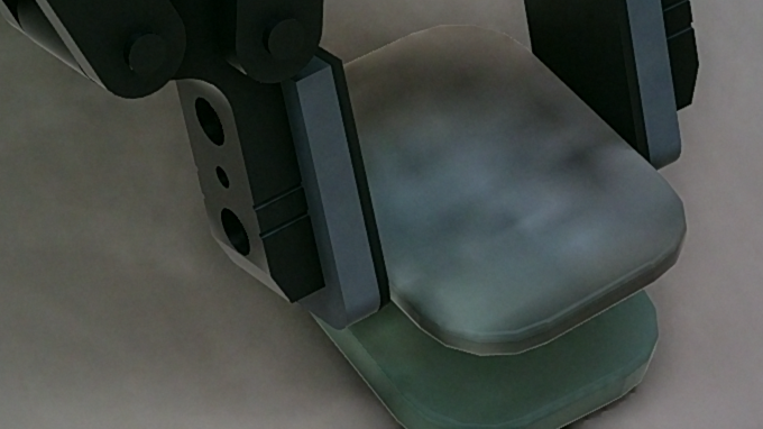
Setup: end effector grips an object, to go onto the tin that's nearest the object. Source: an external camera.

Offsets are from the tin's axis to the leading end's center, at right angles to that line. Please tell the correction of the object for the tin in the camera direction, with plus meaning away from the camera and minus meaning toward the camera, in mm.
+1 mm
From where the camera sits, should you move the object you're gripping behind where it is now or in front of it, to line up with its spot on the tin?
Behind
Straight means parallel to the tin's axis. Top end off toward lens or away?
away
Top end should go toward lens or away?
toward
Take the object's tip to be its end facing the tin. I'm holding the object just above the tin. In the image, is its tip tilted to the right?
Yes
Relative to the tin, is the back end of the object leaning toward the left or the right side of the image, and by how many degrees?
Toward the left side, 10 degrees
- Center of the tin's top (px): [457, 255]
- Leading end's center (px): [474, 193]
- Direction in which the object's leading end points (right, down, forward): [0.01, 0.72, 0.69]
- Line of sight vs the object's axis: 45°
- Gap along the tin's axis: 13 mm
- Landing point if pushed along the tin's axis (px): [456, 259]
